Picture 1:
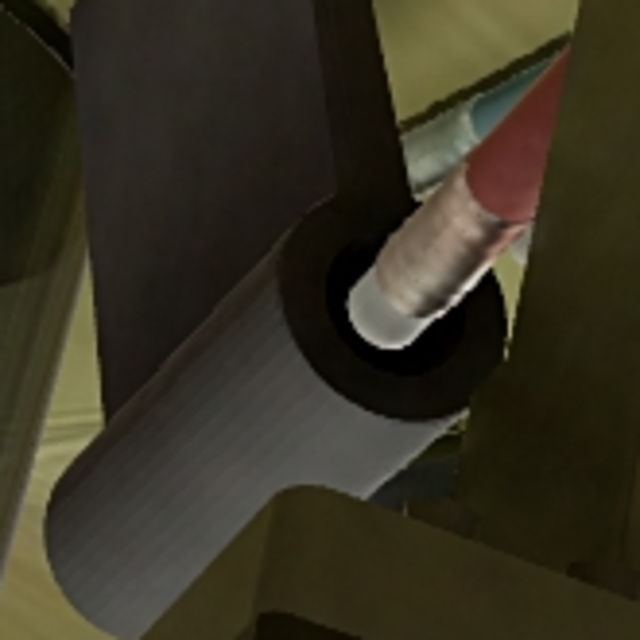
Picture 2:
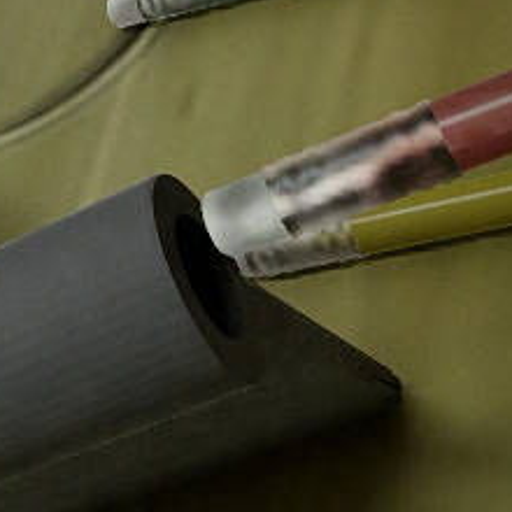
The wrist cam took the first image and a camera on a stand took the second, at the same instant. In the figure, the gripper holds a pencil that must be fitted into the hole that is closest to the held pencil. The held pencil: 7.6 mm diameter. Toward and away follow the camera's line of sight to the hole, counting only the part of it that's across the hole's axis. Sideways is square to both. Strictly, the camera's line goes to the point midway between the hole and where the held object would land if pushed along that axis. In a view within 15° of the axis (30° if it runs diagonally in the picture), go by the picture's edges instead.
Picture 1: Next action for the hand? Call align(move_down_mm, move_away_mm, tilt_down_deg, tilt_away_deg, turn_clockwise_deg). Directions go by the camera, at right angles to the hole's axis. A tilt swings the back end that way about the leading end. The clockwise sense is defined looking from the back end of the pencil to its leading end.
align(0.1, 4.3, 2, -3, 0)
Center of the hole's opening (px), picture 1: (396,302)
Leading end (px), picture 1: (379,317)
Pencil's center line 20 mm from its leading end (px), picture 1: (488,200)
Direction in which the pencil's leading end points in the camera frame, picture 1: [-0.49, 0.57, 0.66]
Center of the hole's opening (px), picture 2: (209,276)
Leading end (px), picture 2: (213,227)
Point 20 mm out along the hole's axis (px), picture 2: (404,194)
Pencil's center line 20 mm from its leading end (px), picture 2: (415,149)
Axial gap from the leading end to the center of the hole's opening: 3 mm
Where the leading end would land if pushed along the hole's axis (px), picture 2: (188,238)
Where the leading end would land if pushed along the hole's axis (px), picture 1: (365,330)
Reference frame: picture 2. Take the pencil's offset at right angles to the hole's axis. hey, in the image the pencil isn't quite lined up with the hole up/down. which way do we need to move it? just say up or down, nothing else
down
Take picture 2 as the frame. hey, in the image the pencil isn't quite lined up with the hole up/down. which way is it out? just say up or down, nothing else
up
